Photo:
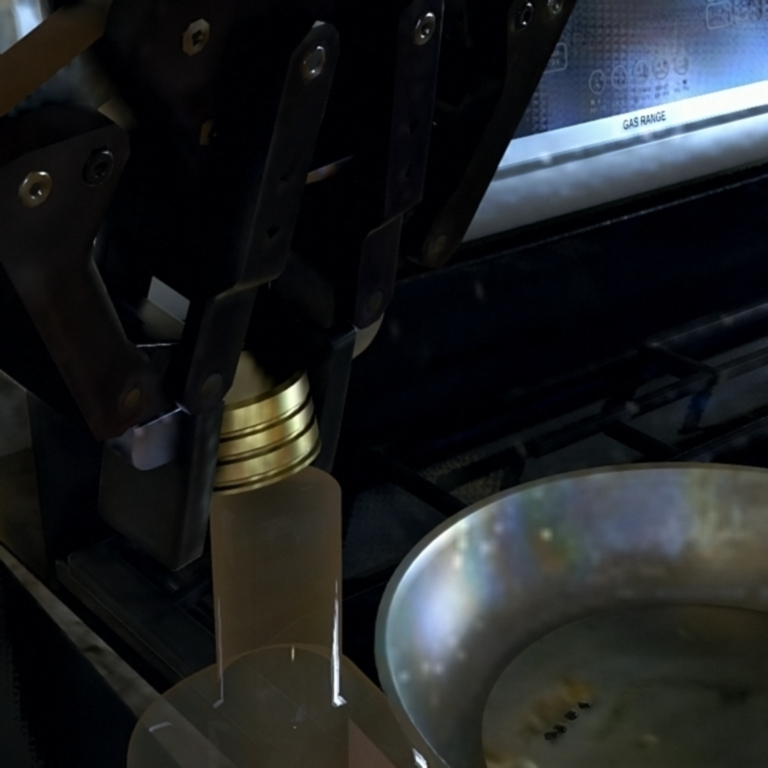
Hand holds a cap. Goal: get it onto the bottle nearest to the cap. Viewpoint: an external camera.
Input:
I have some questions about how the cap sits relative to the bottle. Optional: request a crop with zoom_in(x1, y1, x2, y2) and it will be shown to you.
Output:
zoom_in(100, 310, 430, 640)
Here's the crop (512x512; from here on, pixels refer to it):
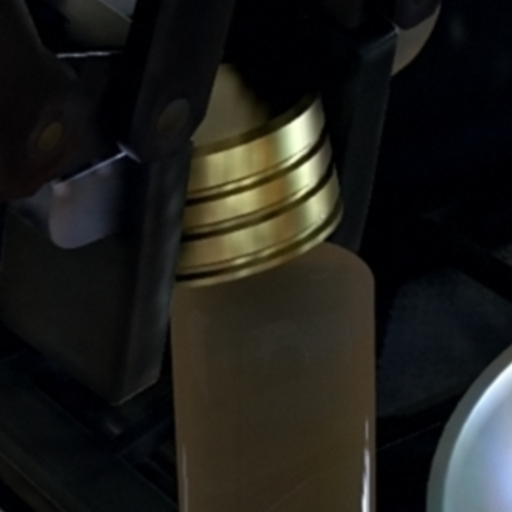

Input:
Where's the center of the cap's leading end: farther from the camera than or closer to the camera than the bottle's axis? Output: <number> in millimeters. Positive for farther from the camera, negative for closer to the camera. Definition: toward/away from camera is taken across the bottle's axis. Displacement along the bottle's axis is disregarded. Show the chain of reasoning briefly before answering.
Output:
Leading end at (218, 233), bottle at (272, 284)
Gap along the axis ≈ 5.3 mm
Pushed straight on, it lands at (219, 271)
Its miss has a component of 14.4 px farther from the camera
Scale that way ≈ 4.07 px/mm
Offset = 14.4 / 4.07 = 3.5 mm
Final answer: 3.5

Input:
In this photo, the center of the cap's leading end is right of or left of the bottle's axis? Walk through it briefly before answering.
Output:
Leading end at (218, 233), bottle at (272, 284)
Gap along the axis ≈ 5.3 mm
Pushed straight on, it lands at (219, 271)
Its miss has a component of 52.2 px left
Scale that way ≈ 8.27 px/mm
Offset = 52.2 / 8.27 = 6.3 mm
Final answer: left

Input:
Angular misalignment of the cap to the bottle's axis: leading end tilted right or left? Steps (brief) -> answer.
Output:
Leading end at (218, 233)
10 mm back along its center line: (200, 157)
If it were straight, that would be at (215, 159)
The difference has a component of 14.7 px left
At about 8.42 px/mm, that's 14.7 / 8.42 = 1.7 mm
Its top leans asin(1.7 / 10) = 10° that way, so its leading end points right
Final answer: right

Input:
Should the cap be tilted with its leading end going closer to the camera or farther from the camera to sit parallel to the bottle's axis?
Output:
farther
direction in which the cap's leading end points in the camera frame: [0.18, 0.92, 0.34]
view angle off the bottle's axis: 60°
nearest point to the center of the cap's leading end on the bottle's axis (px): (271, 245)
